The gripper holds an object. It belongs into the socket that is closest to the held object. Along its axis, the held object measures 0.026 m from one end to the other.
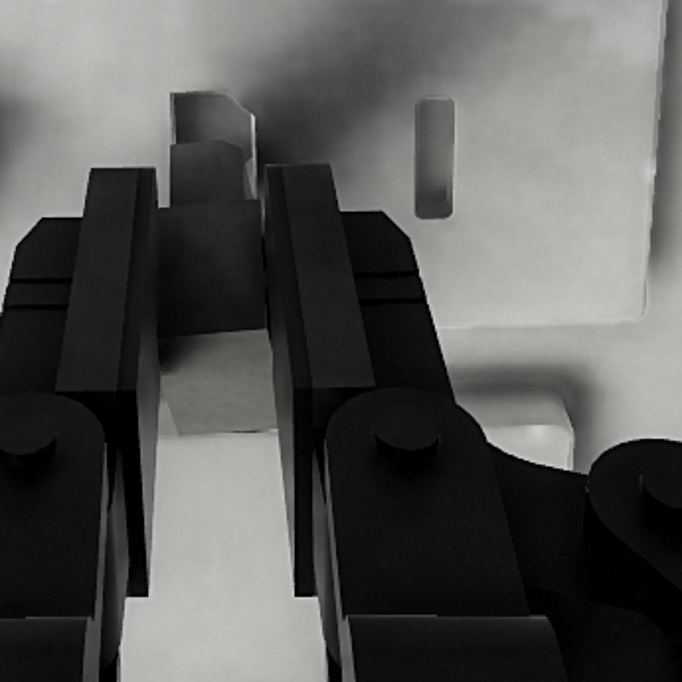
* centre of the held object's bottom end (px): (215, 183)
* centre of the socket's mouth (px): (214, 160)
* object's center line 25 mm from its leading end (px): (220, 378)
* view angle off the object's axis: 54°
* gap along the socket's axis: 6.2 mm
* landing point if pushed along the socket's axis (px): (214, 158)
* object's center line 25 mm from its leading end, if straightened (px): (219, 306)
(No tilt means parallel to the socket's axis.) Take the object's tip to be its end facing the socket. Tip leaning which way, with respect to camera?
Toward the camera.
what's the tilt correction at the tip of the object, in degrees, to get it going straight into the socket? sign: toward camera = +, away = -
-25°
